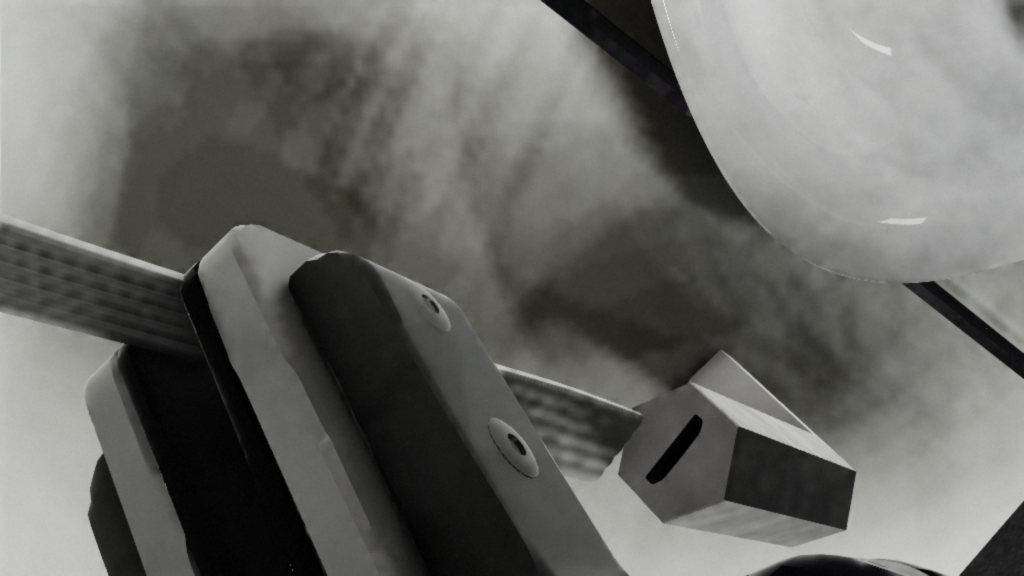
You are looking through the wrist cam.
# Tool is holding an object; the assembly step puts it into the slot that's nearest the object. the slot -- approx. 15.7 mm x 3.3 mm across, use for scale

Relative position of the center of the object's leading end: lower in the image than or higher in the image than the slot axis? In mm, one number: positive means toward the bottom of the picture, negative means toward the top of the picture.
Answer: 2.5
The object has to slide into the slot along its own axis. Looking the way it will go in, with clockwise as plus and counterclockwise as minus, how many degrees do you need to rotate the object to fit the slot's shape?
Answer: +3°
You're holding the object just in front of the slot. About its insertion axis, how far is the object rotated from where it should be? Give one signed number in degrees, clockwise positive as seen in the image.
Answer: -3°
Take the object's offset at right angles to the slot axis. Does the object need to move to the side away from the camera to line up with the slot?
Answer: Yes
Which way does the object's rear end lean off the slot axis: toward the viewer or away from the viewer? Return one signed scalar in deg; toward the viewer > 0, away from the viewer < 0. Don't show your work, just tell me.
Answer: 10
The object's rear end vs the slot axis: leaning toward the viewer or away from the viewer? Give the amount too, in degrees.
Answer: toward, 10°
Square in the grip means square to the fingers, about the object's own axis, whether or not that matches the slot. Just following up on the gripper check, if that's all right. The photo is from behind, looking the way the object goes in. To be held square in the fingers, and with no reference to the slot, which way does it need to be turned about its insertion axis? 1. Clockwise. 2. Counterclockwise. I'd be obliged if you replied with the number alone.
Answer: 1
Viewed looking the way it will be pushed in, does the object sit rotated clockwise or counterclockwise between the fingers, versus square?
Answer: counterclockwise
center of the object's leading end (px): (618, 449)
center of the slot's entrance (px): (675, 451)
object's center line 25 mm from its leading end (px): (553, 428)
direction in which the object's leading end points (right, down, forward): [0.47, 0.26, 0.84]
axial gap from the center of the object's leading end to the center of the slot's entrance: 21.3 mm
